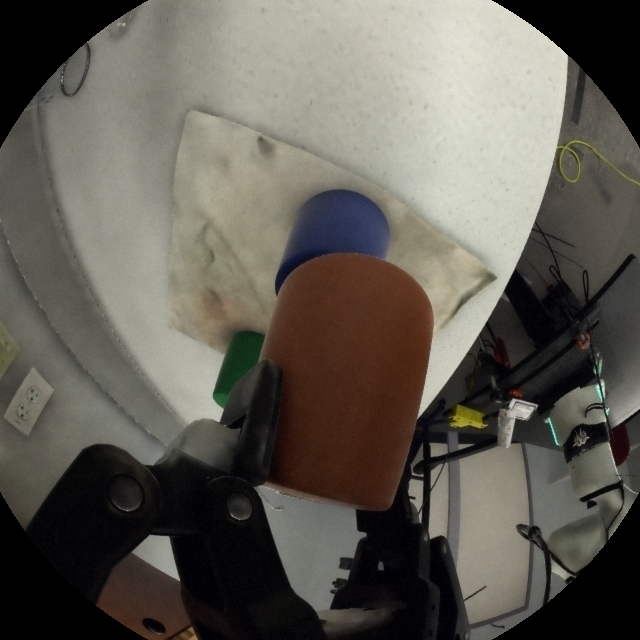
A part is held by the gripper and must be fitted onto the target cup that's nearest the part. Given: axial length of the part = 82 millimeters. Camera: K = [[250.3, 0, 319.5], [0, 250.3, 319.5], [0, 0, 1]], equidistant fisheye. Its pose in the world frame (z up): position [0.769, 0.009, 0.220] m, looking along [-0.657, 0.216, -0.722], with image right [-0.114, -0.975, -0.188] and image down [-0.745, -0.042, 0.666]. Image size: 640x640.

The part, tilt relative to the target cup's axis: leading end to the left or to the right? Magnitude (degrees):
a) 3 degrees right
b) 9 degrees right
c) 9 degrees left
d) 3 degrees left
a
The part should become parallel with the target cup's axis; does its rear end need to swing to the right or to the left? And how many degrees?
Right, 3 degrees
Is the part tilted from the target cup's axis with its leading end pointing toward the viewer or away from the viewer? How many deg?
Toward, 4 degrees
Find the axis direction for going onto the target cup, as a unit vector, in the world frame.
[0.00, 0.00, -1.00]
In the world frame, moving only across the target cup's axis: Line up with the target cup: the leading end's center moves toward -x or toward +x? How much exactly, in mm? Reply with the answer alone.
+x, 5.6 mm
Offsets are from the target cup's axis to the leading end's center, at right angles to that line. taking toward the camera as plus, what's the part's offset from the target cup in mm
-1.4 mm
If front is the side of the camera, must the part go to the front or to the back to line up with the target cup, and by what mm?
To the front, 1.4 mm.
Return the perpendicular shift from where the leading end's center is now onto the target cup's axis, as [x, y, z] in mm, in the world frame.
[5.6, 17.5, 0.0]
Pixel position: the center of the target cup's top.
(321, 297)
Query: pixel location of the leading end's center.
(353, 321)
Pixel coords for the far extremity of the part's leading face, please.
(340, 363)
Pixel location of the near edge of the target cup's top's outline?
(328, 254)
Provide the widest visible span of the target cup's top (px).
99 px
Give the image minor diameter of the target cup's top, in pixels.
78 px
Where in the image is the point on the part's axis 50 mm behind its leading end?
(331, 415)
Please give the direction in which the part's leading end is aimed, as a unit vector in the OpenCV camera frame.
[0.25, -0.70, 0.67]
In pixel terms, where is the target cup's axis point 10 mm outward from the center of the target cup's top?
(318, 310)
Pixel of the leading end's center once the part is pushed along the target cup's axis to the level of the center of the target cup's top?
(355, 307)
